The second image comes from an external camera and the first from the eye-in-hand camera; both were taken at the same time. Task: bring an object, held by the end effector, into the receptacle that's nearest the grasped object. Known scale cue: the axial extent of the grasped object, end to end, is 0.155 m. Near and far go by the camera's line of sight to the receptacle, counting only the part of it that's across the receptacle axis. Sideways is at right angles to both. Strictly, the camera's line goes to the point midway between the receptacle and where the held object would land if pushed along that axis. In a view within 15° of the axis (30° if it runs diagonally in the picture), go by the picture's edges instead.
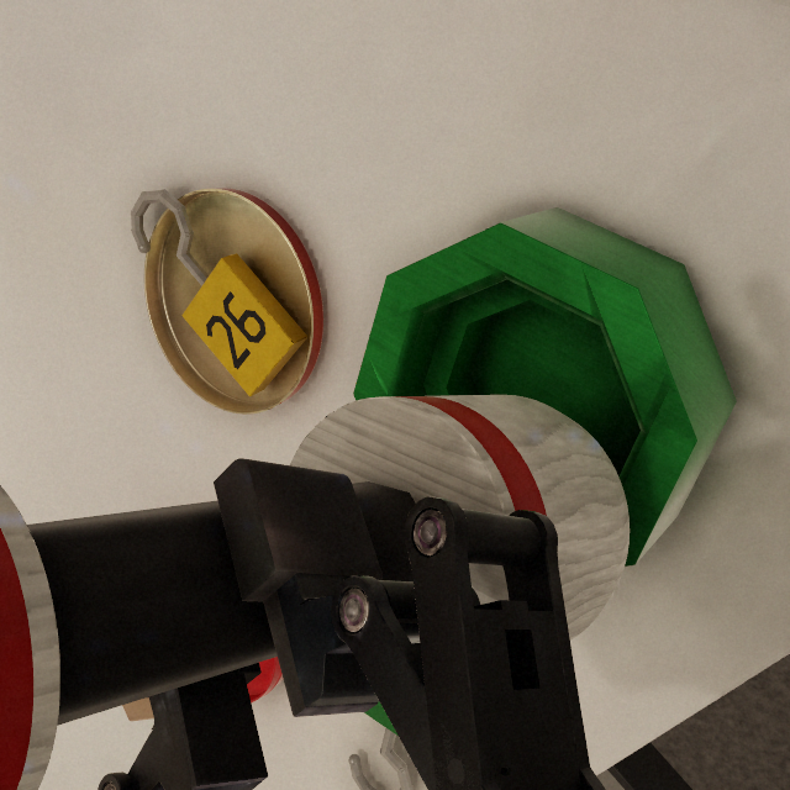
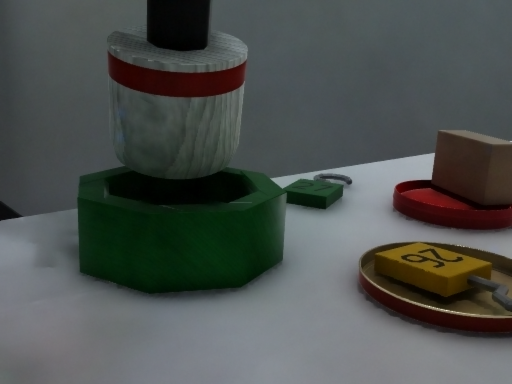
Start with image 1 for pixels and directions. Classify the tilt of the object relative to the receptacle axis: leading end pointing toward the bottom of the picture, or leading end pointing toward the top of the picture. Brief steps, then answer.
Leading end at (521, 519)
50 mm back along its center line: (366, 553)
If it were straight, that would be at (387, 631)
The difference has a component of 75.6 px toward the top of the picture
At about 6.03 px/mm, that's 75.6 / 6.03 = 12.5 mm
Its back end leans asin(12.5 / 50) = 14° that way, so its leading end points toward the bottom of the picture
Answer: down
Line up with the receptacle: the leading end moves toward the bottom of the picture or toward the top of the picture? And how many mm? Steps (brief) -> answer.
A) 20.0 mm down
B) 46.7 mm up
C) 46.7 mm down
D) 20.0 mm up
Leading end at (521, 519), receptacle at (505, 414)
Gap along the axis ≈ 8.7 mm
Pushed straight in, it lands at (540, 504)
Its miss has a component of 93.2 px toward the bottom of the picture
Scale that way ≈ 4.67 px/mm
Offset = 93.2 / 4.67 = 20.0 mm
Answer: D
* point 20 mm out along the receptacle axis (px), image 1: (458, 443)
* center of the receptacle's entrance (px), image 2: (181, 183)
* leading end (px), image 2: (174, 151)
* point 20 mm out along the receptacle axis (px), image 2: (181, 132)
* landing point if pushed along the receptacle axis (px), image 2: (174, 171)
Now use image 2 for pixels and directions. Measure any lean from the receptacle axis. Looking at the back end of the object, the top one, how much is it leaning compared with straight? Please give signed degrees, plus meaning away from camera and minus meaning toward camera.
-15°
